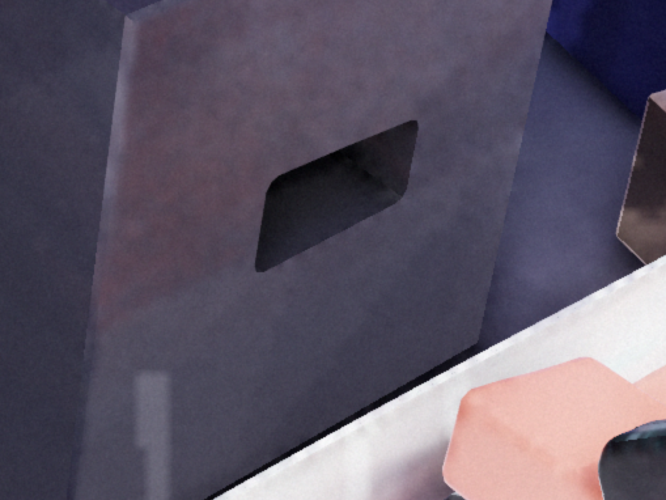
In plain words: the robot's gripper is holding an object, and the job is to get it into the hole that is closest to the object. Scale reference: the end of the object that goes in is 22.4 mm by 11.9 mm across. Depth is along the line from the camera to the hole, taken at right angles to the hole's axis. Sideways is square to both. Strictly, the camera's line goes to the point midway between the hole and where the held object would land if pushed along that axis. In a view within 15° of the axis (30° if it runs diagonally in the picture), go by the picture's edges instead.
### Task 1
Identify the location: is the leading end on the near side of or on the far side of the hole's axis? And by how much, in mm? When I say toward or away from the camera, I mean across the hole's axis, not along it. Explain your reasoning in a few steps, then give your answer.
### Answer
Leading end at x=512, y=409, hole at x=338, y=190
Gap along the axis ≈ 30.9 mm
Pushed straight in, it lands at x=312, y=258
Its miss has a component of 19.8 px to the far side
Scale that way ≈ 4.52 px/mm
Offset = 19.8 / 4.52 = 4.4 mm
Answer: 4.4 mm to the far side
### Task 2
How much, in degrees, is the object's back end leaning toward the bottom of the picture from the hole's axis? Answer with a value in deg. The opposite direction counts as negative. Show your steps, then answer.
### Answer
Leading end at x=512, y=409
10 mm back along its center line: x=582, y=456
If it were straight, that would be at x=581, y=461
The difference has a component of 5.0 px toward the top of the picture
At about 9.59 px/mm, that's 5.0 / 9.59 = 0.5 mm
Its back end leans asin(0.5 / 10) = 3° that way, so its leading end points toward the bottom of the picture
Answer: -3
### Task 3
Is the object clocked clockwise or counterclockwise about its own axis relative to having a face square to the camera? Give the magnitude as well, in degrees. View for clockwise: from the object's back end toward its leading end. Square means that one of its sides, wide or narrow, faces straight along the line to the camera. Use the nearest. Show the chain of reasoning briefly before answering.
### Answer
Across its leading end, its midline runs from x=500, y=456 to x=526, y=362
Square to the camera, that would run from x=482, y=456 to x=543, y=363
So it's rolled about 34° counterclockwise
Answer: 34 deg counterclockwise
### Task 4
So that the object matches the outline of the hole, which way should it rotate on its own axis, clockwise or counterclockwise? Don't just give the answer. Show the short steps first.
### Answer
Across its leading end, its midline runs from x=500, y=456 to x=526, y=362
Matched to the hole, that would run from x=506, y=452 to x=519, y=366
So it's rolled about 11° clockwise
Answer: Counterclockwise
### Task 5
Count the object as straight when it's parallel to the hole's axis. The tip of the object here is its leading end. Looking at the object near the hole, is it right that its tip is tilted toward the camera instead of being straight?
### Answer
No
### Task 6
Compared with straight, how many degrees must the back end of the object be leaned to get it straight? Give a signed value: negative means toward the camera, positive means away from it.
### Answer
+4°
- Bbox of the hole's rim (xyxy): [255, 121, 418, 272]
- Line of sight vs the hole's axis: 60 deg
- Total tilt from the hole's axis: 5 deg
